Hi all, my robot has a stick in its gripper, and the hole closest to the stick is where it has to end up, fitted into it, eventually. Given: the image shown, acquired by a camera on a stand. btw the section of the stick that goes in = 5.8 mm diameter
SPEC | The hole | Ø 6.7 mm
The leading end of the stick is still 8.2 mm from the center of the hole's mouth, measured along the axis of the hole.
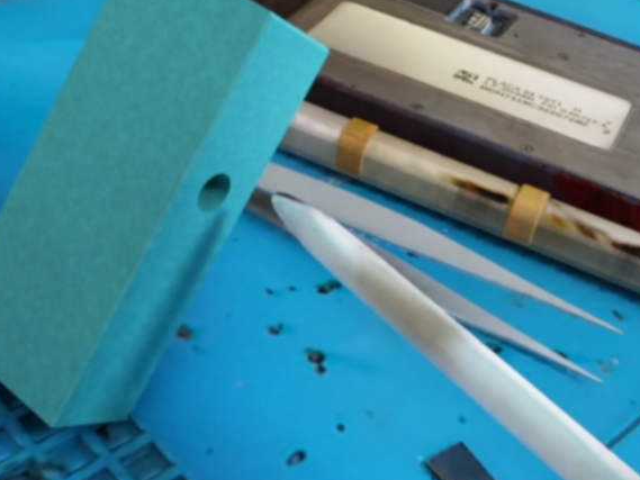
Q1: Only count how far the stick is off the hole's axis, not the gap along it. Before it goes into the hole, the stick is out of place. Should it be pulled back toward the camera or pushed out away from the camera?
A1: Pulled back
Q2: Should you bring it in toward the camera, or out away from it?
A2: In toward the camera
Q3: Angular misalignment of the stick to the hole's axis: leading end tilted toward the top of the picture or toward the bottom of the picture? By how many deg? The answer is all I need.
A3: up, 5 deg
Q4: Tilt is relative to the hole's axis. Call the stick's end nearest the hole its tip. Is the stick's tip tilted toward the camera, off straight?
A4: No.
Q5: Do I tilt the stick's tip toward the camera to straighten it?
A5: Yes.
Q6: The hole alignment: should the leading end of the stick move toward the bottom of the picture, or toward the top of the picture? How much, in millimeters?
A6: down, 4.8 mm
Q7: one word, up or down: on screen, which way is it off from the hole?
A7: up
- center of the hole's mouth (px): (214, 193)
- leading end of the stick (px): (276, 197)
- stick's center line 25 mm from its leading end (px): (387, 293)
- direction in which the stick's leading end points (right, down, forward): [-0.66, -0.58, 0.47]
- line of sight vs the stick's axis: 51 deg
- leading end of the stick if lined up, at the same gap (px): (253, 220)
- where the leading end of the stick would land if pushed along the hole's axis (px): (237, 170)
